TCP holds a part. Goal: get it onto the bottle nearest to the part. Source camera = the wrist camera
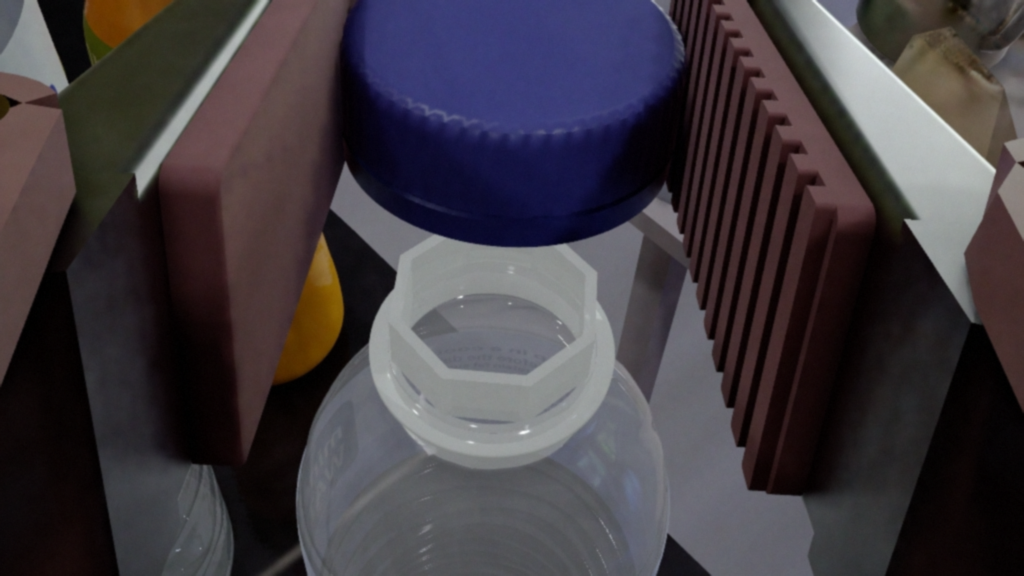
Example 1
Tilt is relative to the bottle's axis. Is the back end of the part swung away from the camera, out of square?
Yes
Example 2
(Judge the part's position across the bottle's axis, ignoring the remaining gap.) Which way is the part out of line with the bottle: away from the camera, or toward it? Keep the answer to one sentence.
It is out of line toward the camera.
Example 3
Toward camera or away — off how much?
3.3 mm toward the camera.
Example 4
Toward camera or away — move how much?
3.3 mm away from the camera.
